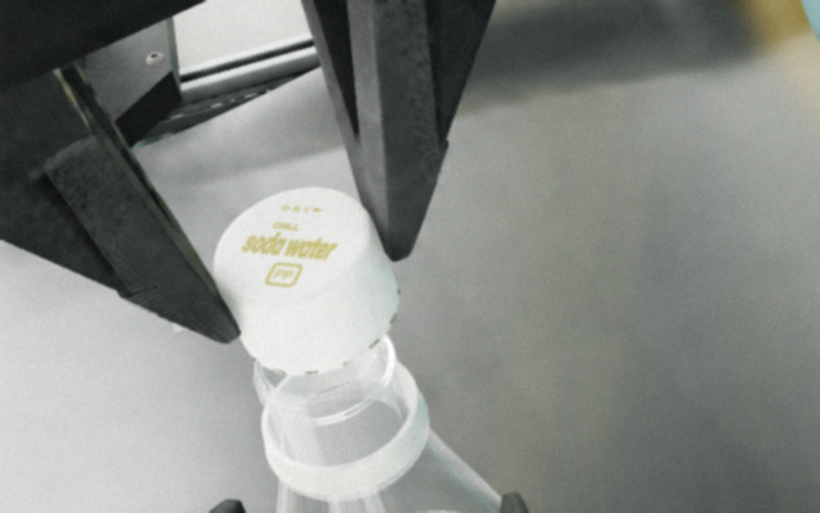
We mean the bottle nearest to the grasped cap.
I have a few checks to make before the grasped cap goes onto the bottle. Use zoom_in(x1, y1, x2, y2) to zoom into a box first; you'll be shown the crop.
zoom_in(200, 200, 460, 460)
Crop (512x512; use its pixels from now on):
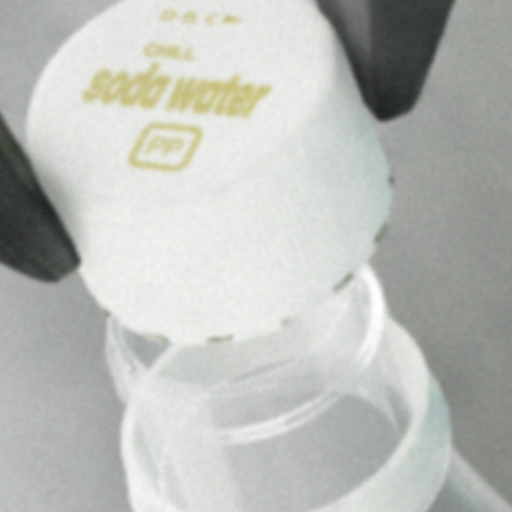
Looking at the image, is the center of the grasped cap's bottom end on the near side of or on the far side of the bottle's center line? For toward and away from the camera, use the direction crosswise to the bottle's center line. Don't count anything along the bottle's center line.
far side
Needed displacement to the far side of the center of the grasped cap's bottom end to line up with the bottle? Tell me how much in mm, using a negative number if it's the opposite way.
-6.8
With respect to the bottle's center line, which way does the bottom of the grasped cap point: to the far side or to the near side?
far side
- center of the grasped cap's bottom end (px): [235, 219]
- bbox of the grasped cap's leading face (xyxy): [79, 100, 394, 348]
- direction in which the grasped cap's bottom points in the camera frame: [0.23, 0.68, 0.70]
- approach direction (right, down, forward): [0.20, 0.73, 0.65]
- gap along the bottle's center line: 2.9 mm
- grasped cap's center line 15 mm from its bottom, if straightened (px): [195, 102]
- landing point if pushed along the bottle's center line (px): [243, 241]
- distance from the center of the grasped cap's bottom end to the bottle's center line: 7.2 mm
